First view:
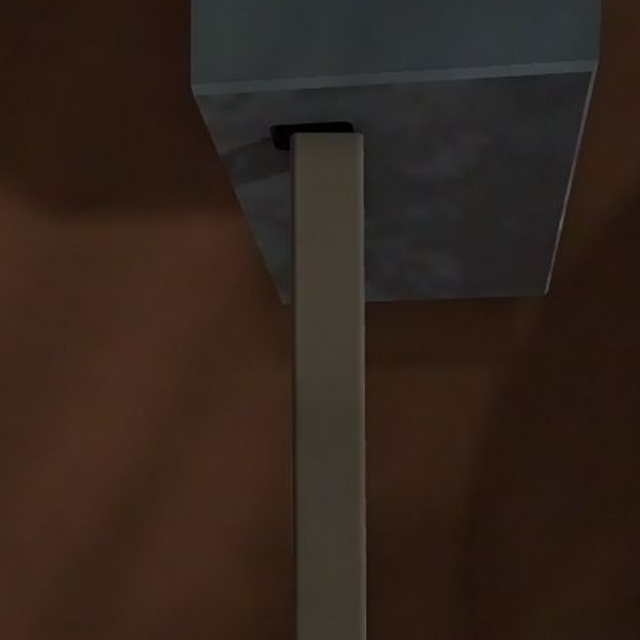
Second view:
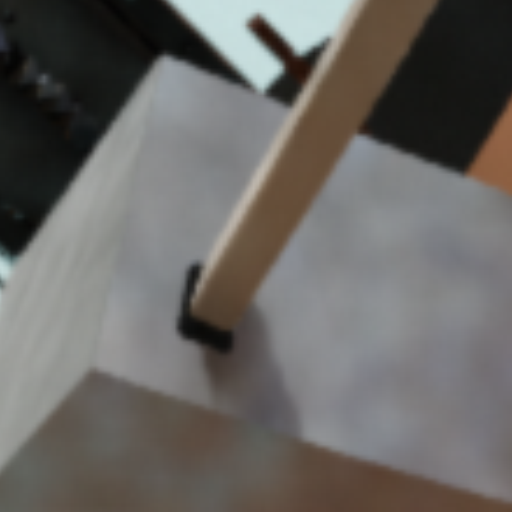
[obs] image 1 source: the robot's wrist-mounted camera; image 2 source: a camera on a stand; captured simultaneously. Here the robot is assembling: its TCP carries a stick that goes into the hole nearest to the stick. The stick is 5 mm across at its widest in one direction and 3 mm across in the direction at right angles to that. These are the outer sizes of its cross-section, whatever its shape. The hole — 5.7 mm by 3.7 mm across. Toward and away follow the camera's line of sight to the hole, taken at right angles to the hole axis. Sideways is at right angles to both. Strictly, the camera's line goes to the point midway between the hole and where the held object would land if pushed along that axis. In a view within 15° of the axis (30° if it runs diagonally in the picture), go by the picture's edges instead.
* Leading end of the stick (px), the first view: (326, 145)
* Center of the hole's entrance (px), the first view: (312, 136)
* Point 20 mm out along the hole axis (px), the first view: (309, 432)
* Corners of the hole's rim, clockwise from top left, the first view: (267, 125), (351, 120), (356, 146), (275, 150)
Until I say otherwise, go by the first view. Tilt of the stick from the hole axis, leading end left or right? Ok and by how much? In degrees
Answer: Left, 1°
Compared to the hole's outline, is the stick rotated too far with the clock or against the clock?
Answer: with
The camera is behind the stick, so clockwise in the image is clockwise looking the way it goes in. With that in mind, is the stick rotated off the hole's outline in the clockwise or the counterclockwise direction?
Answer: It's rotated off in the clockwise direction.
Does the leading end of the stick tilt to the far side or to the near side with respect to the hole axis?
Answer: Far side
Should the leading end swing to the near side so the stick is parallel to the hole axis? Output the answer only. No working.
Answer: Yes
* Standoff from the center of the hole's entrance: 0.5 mm
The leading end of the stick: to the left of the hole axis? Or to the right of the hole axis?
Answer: Right
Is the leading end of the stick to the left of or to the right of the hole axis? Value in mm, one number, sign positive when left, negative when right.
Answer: -0.9
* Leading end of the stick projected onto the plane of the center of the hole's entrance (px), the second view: (217, 296)
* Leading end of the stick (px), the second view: (220, 292)
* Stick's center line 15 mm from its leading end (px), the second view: (302, 155)
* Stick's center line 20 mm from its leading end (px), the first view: (327, 431)
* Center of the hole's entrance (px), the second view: (210, 306)
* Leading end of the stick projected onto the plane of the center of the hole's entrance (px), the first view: (326, 137)
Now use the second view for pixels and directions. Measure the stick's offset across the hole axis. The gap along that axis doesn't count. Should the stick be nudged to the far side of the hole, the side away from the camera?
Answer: No
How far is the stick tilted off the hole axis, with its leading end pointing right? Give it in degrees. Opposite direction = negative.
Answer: 7
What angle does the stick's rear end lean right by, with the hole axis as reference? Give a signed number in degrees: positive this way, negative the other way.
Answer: -7
